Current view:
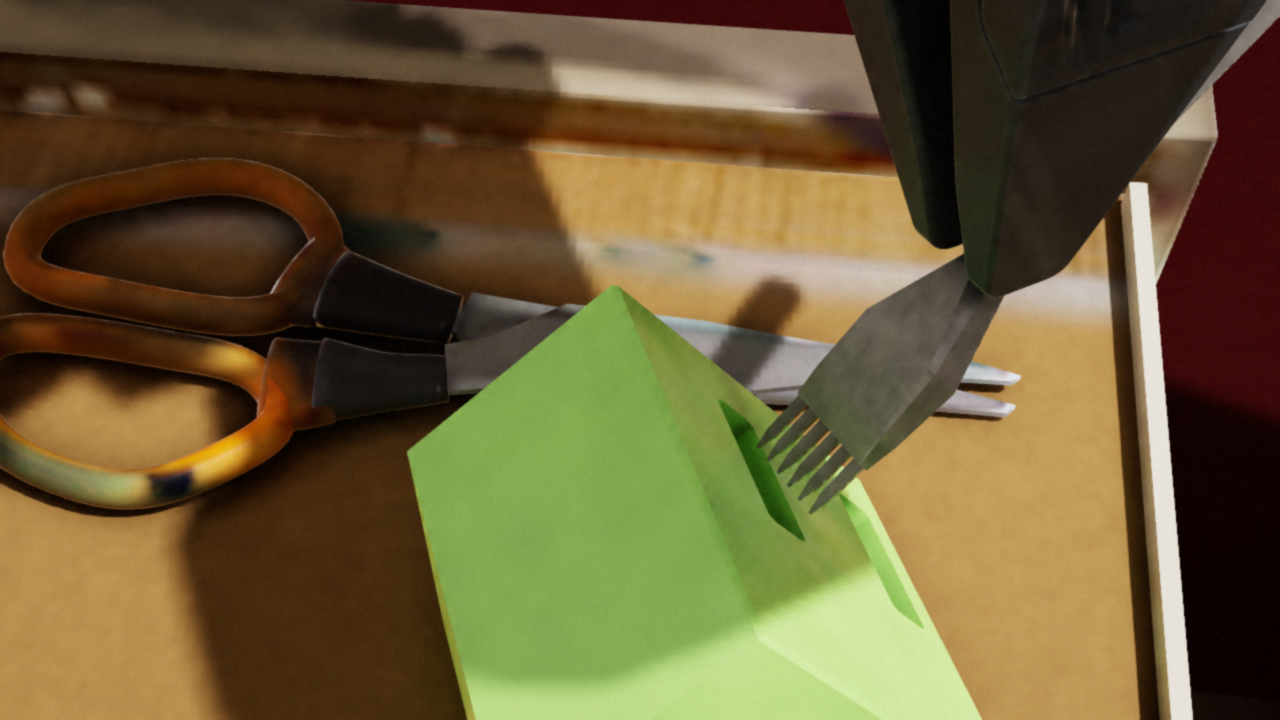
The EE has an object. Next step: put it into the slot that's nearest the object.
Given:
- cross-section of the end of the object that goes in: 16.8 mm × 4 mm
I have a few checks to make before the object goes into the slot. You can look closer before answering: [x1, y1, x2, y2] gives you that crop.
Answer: [610, 190, 1070, 650]
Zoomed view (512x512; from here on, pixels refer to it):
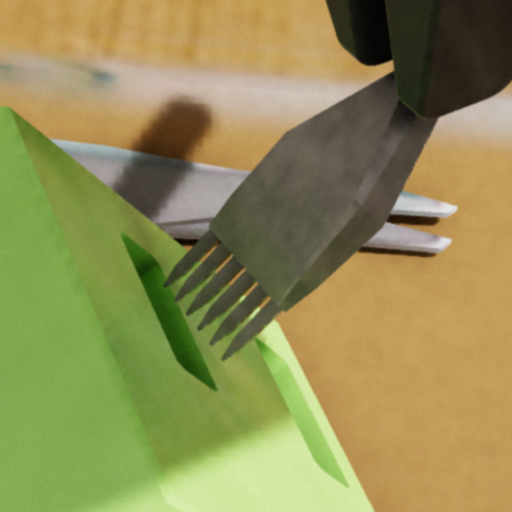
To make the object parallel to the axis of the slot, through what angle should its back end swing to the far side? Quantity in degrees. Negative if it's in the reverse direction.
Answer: -8
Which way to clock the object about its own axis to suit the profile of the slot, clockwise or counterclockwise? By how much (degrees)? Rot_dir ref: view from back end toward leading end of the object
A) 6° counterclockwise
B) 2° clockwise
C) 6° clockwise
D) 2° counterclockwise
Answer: A
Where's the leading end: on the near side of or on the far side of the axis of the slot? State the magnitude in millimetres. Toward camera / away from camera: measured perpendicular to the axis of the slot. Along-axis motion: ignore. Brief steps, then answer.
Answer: Leading end at [192, 322], slot at [167, 310]
Gap along the axis ≈ 1.5 mm
Pushed straight in, it lands at [181, 330]
Its miss has a component of 1.9 px to the near side
Scale that way ≈ 2.39 px/mm
Offset = 1.9 / 2.39 = 0.8 mm
Final answer: near side, 0.8 mm
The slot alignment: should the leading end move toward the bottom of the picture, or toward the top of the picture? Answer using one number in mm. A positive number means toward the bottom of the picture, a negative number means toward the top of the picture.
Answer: -2.6
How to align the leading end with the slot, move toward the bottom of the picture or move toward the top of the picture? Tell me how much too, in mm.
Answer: up, 2.6 mm
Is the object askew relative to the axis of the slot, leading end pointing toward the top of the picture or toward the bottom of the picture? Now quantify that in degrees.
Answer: down, 9°
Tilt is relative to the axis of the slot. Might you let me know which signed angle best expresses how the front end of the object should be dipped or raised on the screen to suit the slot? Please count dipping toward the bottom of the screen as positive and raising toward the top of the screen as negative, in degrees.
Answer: -9°
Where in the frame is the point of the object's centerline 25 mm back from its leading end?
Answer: [360, 150]
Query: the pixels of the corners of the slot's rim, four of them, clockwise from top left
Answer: [117, 228], [157, 259], [220, 395], [178, 365]
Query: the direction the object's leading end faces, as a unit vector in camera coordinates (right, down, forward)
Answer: [-0.69, 0.72, 0.12]
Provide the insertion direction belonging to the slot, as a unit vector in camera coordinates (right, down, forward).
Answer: [-0.75, 0.60, 0.27]
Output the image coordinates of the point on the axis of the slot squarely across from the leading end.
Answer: [178, 301]
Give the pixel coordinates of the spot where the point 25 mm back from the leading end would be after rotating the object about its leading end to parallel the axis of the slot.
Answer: [383, 179]
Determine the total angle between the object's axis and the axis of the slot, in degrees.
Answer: 12°
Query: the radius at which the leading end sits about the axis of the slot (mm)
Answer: 2.7 mm
